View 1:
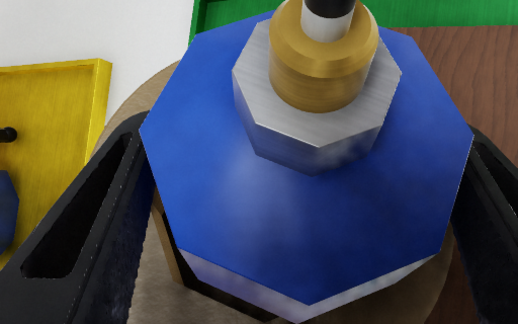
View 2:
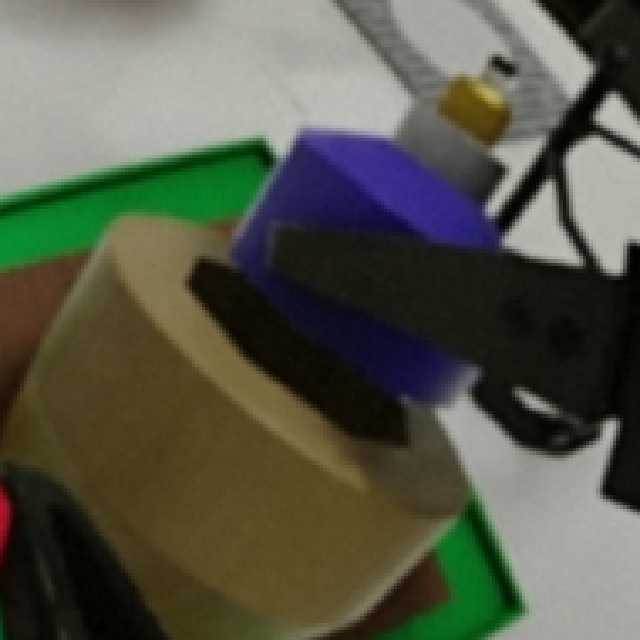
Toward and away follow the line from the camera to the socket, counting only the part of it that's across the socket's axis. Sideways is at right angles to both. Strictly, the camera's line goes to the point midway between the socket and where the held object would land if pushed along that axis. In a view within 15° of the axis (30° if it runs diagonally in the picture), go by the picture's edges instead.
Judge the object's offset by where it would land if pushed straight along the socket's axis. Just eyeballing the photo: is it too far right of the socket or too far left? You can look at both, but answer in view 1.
It's too far right.
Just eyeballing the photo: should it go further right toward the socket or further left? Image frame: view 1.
It should go further left.
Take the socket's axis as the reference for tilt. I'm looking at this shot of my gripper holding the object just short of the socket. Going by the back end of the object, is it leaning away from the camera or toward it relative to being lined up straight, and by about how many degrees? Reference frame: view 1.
Away from the camera, 2°
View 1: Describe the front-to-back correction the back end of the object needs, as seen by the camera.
Leaning toward the camera
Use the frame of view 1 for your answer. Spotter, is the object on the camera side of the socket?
Yes
